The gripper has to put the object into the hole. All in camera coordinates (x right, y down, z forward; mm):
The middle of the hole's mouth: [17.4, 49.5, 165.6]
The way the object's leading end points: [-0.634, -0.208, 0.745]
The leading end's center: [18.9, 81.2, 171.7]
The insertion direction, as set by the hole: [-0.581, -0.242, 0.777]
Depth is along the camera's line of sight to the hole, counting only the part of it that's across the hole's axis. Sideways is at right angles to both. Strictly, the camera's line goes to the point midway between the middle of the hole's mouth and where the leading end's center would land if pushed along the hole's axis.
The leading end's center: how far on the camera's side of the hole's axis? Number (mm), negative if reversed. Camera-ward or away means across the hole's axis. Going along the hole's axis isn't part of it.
-23.8
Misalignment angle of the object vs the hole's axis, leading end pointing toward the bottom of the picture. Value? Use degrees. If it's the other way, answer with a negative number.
4
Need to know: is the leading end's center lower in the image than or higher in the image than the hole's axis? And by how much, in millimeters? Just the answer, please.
Lower, 21.6 mm
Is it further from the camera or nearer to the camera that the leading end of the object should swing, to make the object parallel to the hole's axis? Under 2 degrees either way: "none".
none
